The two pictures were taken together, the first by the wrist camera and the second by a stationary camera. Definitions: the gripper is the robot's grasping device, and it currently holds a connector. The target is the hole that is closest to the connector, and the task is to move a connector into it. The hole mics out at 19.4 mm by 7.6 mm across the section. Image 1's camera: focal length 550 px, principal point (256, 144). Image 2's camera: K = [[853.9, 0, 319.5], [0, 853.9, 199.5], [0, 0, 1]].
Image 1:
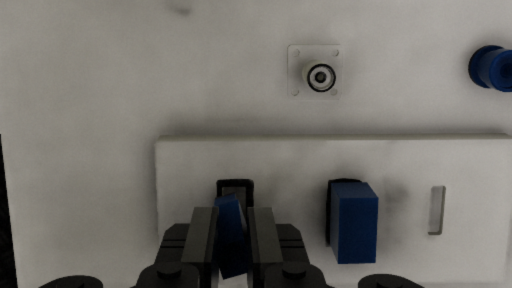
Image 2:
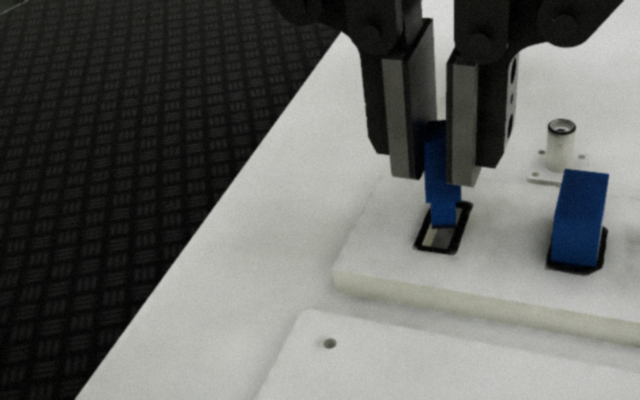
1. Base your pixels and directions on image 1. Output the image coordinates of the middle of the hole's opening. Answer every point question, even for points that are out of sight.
(234, 215)
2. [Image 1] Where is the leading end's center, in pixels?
(233, 221)
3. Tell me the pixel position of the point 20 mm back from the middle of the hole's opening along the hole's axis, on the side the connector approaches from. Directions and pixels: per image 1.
(233, 240)
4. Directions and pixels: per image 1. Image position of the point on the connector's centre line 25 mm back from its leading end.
(233, 258)
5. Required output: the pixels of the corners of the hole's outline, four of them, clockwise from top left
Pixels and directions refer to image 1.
(222, 186), (245, 186), (246, 243), (222, 243)
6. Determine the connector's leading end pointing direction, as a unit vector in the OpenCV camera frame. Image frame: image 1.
[-0.04, -0.27, 0.96]
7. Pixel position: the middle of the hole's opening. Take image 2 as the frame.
(442, 225)
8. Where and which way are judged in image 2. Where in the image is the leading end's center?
(442, 206)
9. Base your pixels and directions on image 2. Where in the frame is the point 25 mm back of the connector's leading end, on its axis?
(440, 133)
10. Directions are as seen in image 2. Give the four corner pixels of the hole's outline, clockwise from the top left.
(438, 202), (463, 206), (447, 249), (420, 245)
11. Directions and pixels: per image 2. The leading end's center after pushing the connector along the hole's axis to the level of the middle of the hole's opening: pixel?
(442, 224)
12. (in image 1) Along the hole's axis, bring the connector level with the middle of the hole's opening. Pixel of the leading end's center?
(233, 213)
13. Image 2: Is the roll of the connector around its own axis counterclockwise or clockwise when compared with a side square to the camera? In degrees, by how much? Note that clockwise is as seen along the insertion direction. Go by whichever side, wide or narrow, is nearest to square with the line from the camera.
Counterclockwise, 2 deg
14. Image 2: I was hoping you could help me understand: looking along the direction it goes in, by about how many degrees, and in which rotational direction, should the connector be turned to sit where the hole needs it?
17° clockwise
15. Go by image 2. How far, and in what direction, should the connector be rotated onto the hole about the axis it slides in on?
17 degrees clockwise
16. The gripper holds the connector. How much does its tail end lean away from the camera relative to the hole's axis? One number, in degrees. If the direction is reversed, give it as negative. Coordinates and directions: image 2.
-2
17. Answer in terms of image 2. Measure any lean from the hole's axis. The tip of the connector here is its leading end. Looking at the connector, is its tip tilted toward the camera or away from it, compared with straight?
away
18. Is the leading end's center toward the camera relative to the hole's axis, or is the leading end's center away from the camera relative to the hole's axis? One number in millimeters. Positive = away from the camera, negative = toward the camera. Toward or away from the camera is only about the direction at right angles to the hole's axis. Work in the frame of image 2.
1
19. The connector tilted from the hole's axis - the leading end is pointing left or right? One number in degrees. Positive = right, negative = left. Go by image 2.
0
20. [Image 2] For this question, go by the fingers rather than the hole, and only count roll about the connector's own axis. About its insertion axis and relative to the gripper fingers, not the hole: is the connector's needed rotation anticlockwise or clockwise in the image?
clockwise
